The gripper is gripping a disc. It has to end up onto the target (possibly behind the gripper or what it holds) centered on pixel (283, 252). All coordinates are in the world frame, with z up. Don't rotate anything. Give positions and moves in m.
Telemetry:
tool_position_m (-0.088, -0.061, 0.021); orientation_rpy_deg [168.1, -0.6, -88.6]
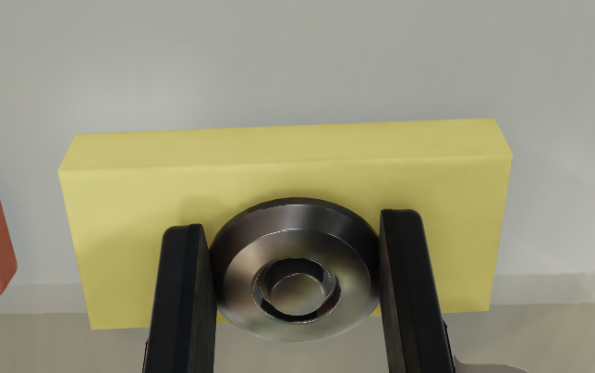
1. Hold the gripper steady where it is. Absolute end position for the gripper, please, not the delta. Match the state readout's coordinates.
(-0.088, -0.061, 0.021)
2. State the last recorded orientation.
[168.1, -0.6, -88.6]
